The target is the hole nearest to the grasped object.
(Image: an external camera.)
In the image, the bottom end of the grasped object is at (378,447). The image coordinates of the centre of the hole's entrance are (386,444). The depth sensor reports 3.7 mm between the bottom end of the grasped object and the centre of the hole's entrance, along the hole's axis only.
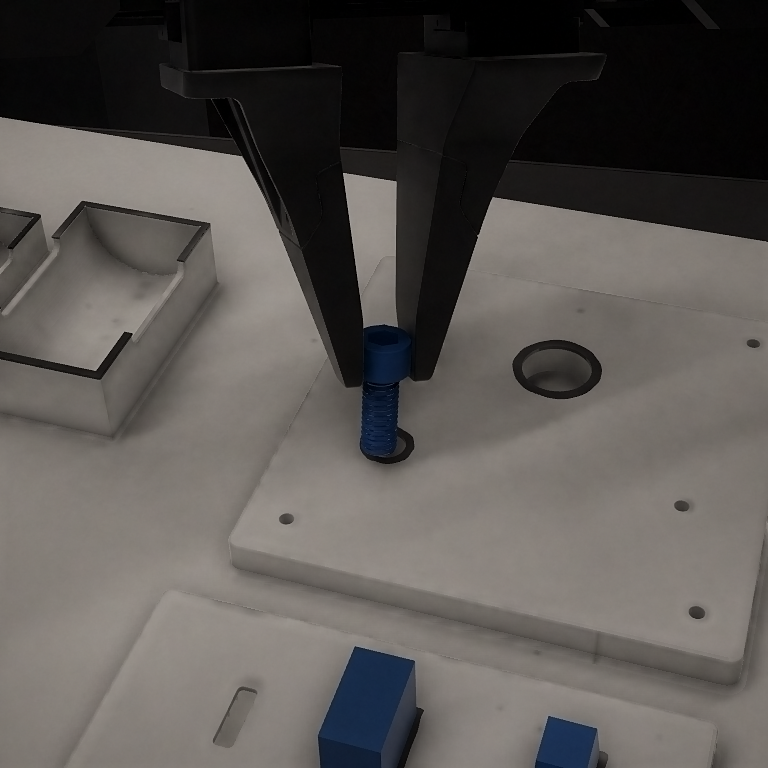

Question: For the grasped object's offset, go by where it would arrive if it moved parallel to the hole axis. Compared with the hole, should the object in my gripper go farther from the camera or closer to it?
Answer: It should go farther from the camera.
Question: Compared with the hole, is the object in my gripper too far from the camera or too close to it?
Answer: It's too close to the camera.
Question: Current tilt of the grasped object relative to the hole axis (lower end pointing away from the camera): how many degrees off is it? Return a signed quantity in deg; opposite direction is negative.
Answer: -11
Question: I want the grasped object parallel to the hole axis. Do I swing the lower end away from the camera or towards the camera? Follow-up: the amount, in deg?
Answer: away, 11°
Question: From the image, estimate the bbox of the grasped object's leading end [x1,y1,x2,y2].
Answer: [360, 438, 396, 457]
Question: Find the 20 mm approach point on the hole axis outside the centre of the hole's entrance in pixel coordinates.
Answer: (385,379)
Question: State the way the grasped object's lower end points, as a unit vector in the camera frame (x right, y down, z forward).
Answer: [-0.04, 0.86, 0.50]
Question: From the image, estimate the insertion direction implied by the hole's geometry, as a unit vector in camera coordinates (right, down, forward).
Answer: [0.02, 0.75, 0.66]
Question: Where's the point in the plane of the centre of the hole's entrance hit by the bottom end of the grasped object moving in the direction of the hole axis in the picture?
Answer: (379,459)
